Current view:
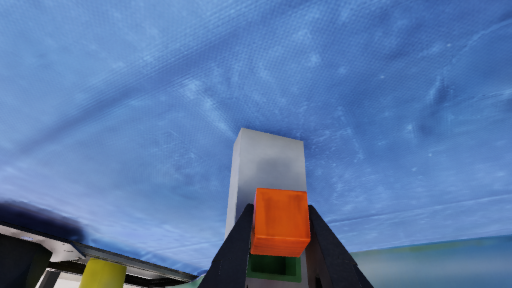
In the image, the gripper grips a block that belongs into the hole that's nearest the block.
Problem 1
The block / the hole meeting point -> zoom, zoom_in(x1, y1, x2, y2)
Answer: zoom_in(210, 168, 330, 288)
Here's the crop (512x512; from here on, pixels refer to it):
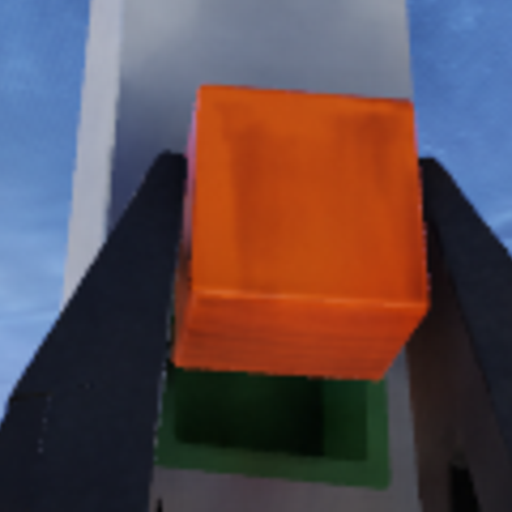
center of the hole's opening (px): [273, 346]
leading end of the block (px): [277, 273]
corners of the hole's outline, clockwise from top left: [182, 236], [360, 262], [368, 463], [173, 442]
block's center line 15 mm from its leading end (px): [295, 225]
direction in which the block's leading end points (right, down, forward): [-0.09, 0.61, 0.78]
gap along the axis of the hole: 13.5 mm
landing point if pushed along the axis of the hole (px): [241, 303]
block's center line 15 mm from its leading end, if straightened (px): [323, 235]
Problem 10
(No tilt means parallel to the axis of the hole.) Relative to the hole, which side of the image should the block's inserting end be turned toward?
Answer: Left
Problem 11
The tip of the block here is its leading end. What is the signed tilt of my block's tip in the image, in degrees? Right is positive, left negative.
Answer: 13°
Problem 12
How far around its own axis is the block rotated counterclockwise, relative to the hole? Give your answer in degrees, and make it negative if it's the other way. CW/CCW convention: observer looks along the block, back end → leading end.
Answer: -1
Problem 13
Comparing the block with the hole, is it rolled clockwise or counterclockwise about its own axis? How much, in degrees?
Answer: 1° clockwise
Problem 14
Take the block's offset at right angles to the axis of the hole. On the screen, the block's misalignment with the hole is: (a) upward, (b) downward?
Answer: (a) upward
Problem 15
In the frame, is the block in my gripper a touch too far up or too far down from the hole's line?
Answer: up
